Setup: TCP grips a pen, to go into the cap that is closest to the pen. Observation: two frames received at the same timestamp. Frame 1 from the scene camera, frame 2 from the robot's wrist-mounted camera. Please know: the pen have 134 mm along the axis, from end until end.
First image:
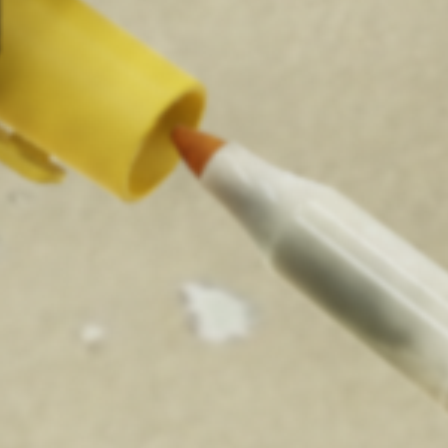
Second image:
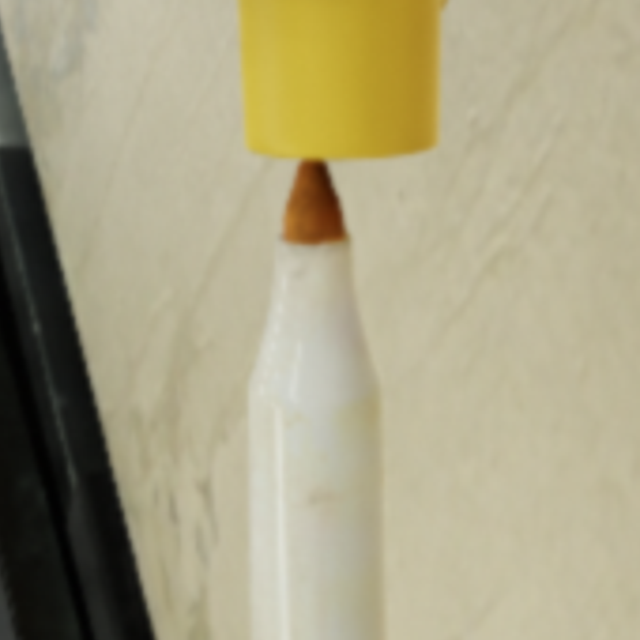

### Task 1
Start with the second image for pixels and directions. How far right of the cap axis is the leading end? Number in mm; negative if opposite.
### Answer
-1.6

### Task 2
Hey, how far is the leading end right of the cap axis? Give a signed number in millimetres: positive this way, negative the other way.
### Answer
-1.6

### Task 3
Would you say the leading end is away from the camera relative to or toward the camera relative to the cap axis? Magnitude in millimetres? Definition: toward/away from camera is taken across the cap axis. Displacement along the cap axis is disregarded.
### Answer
toward, 0.7 mm

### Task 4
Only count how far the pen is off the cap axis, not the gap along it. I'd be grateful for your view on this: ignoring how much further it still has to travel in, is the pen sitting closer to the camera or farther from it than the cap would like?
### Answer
closer

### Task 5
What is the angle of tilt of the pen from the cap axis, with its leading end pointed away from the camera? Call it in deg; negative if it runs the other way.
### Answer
-4.1

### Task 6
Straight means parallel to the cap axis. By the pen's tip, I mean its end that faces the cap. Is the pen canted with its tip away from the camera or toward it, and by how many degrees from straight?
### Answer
Tip toward the camera, 4.1°

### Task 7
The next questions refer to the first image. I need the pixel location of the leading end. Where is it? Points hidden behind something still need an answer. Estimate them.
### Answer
[173, 130]

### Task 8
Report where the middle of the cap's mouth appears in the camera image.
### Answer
[165, 143]

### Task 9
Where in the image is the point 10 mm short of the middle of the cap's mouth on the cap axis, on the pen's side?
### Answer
[268, 213]

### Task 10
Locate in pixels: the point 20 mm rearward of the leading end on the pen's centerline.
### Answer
[370, 283]

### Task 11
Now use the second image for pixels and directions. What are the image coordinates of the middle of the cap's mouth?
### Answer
[342, 145]

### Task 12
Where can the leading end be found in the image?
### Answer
[313, 155]

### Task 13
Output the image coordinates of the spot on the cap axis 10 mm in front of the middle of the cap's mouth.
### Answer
[346, 323]

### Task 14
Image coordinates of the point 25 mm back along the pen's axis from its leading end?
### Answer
[319, 571]

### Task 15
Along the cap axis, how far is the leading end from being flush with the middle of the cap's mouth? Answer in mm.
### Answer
0.4 mm

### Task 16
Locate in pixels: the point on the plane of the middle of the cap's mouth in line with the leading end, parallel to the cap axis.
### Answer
[313, 148]

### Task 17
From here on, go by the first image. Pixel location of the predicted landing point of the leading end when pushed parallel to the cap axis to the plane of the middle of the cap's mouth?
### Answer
[169, 127]

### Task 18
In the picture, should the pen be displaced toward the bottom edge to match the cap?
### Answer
Yes

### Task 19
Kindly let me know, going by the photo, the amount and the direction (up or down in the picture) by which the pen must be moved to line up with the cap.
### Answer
Down, 1.2 mm

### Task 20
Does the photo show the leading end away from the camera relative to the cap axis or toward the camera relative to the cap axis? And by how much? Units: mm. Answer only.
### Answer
toward, 1.3 mm
